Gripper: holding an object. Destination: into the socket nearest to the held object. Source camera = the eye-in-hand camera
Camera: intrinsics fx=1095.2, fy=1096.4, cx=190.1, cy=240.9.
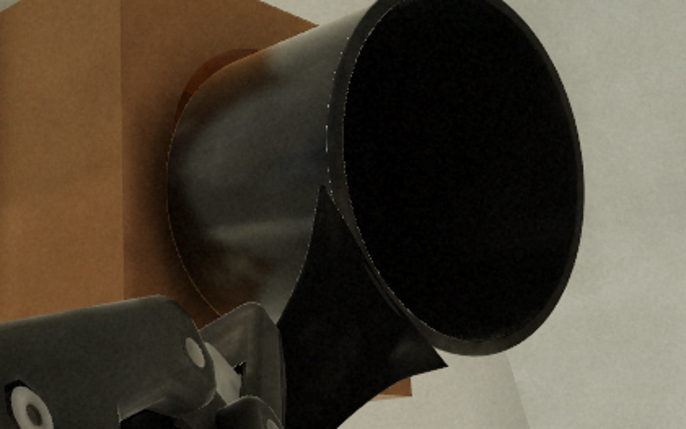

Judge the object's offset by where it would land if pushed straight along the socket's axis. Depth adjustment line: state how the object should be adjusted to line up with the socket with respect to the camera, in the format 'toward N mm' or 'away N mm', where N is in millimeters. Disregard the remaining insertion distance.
away 10 mm
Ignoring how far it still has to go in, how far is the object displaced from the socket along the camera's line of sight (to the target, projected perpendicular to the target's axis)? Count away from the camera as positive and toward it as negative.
-10 mm
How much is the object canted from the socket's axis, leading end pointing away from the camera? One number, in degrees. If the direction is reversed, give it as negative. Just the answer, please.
9
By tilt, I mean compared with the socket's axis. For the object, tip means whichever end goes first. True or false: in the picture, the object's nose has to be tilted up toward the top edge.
False
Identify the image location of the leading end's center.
[276, 200]
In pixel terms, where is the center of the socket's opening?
[276, 186]
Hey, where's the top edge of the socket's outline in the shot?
[235, 48]
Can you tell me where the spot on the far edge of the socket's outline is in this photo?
[356, 163]
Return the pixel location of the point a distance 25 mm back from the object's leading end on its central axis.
[348, 186]
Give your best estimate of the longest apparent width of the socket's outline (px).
287
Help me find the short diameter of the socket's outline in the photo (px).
183
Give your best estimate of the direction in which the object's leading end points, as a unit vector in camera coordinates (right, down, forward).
[-0.59, 0.09, 0.80]
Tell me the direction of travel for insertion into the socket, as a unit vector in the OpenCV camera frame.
[-0.68, 0.19, 0.70]
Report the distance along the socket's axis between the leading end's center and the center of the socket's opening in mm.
7 mm
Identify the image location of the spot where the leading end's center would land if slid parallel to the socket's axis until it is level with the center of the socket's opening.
[256, 206]
